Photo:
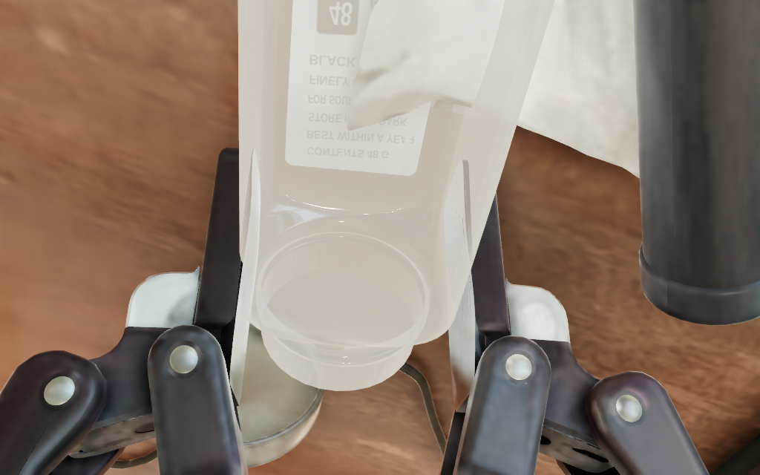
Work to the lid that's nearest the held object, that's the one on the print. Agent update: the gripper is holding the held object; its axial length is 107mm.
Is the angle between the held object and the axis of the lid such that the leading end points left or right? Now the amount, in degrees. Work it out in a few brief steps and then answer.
Leading end at (339, 326)
50 mm back along its center line: (363, 157)
If it were straight, that would be at (366, 147)
The difference has a component of 3.9 px left
At about 5.24 px/mm, that's 3.9 / 5.24 = 0.7 mm
Its rear end leans asin(0.7 / 50) = 1° that way, so its leading end points right
So: 1° right

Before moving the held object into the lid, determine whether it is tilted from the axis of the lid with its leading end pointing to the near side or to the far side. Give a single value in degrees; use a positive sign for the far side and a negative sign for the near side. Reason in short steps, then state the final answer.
If it were straight, the held object would be seen about 44° from end-on
It's seen about 40° from end-on
Its rear end leans 44 - 40 = 4° to the near side, so its leading end points to the far side
So: +4

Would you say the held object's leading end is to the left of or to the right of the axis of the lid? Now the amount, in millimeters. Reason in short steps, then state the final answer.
Leading end at (339, 326), lid at (237, 369)
Gap along the axis ≈ 19.0 mm
Pushed straight in, it lands at (331, 378)
Its miss has a component of 94.2 px right
Scale that way ≈ 4.01 px/mm
Offset = 94.2 / 4.01 = 23.5 mm
So: 23.5 mm right

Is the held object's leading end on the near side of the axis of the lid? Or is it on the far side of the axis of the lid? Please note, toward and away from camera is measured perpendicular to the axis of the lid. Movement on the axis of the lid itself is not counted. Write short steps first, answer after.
Leading end at (339, 326), lid at (237, 369)
Gap along the axis ≈ 19.0 mm
Pushed straight in, it lands at (331, 378)
Its miss has a component of 2.7 px to the near side
Scale that way ≈ 3.13 px/mm
Offset = 2.7 / 3.13 = 0.9 mm
So: near side
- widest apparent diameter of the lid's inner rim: 174 px
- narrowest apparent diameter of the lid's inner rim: 130 px
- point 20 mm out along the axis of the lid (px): (238, 313)
